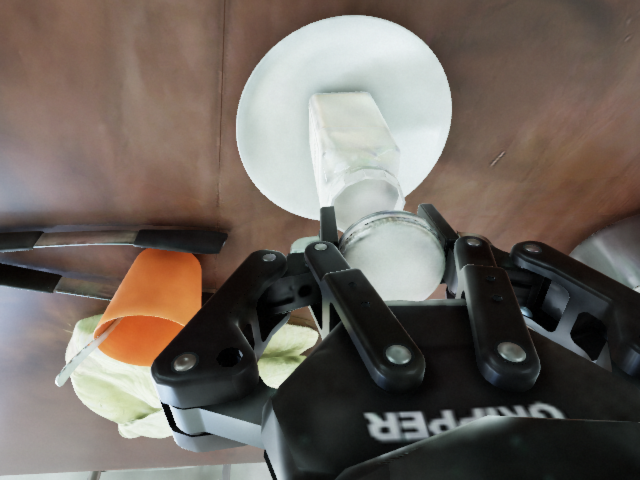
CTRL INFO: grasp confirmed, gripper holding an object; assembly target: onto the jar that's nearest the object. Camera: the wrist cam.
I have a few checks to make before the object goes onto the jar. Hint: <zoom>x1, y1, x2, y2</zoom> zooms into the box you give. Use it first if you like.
<zoom>220, 90, 470, 340</zoom>
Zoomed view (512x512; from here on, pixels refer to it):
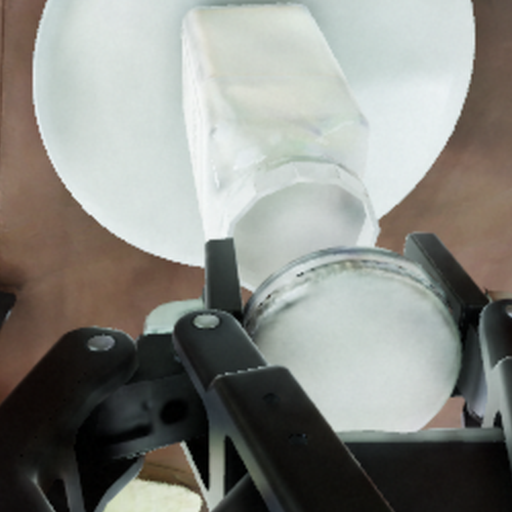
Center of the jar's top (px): (301, 243)
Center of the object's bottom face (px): (342, 344)
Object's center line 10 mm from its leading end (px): (351, 371)
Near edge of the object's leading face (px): (311, 250)
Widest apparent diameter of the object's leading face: 222 px
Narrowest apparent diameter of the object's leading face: 183 px
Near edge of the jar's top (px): (280, 182)
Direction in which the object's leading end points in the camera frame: [-0.01, -0.48, 0.88]
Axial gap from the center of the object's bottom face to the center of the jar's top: 37.4 mm
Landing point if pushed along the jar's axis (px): (304, 232)
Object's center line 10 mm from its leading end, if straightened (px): (354, 381)
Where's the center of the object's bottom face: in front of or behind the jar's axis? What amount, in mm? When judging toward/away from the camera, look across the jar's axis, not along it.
In front, 3.0 mm
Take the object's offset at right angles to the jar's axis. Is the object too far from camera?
No
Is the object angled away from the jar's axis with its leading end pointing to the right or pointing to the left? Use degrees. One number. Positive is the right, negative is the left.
0.2
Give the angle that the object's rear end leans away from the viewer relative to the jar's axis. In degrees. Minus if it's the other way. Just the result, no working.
-15.7
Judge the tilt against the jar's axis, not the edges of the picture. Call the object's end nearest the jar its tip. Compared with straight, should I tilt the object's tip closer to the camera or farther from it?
Closer to the camera.
